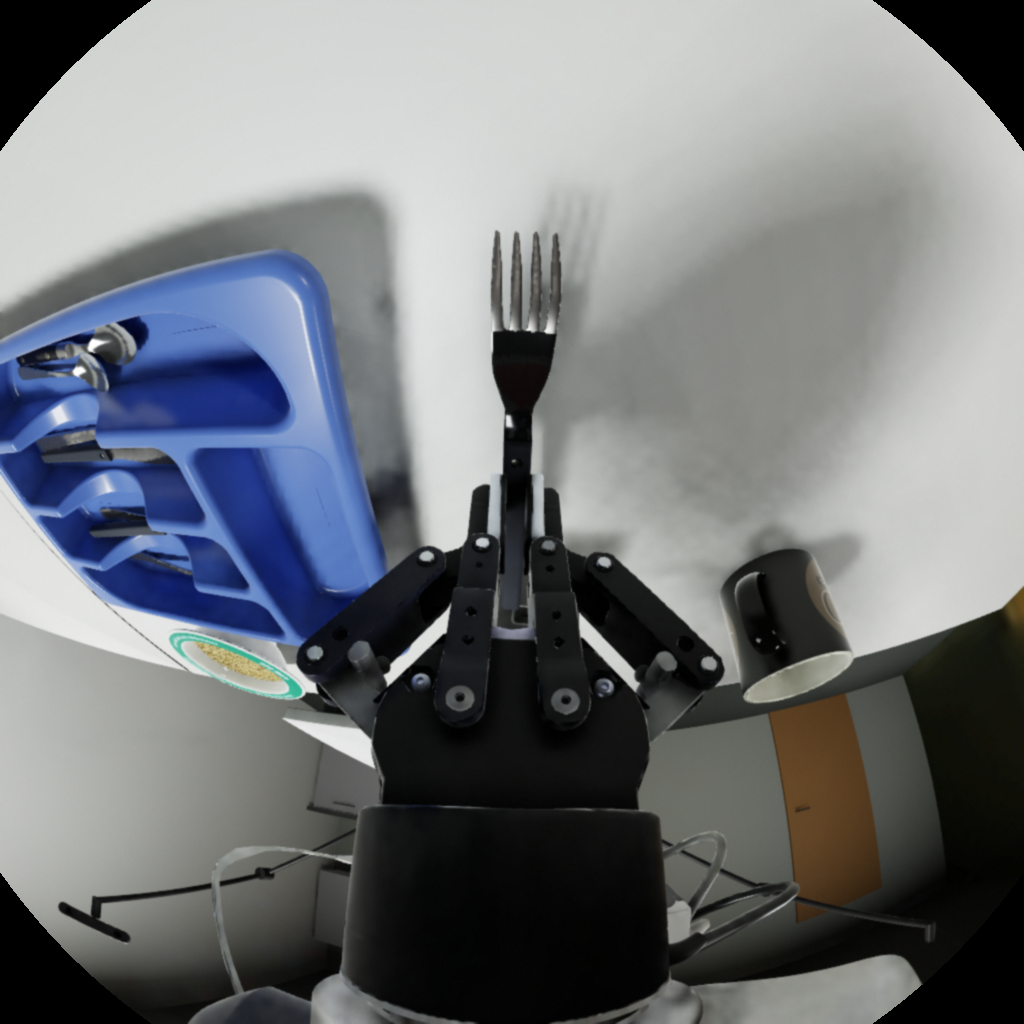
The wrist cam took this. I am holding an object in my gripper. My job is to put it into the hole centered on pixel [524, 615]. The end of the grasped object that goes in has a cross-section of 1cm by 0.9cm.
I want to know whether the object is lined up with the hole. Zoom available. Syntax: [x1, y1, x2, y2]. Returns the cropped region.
[460, 560, 560, 660]
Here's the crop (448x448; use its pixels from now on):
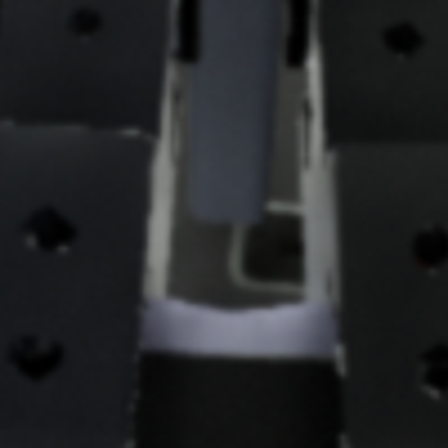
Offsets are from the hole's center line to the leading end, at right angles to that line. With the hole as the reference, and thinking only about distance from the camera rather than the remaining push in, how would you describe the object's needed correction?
Closer to the camera
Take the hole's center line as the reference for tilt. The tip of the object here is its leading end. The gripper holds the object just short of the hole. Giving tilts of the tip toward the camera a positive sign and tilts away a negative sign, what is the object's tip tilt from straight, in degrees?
+4.1°
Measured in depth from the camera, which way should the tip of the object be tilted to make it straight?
Away from the camera
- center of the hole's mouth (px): (287, 247)
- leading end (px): (229, 198)
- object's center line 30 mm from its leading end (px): (235, 49)
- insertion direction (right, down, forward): [-0.03, 0.68, 0.73]
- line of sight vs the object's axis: 35.0°
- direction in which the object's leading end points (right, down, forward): [-0.03, 0.73, 0.68]
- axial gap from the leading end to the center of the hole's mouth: 9.4 mm
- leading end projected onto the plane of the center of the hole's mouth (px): (227, 234)
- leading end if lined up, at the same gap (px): (290, 211)
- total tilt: 4.1°
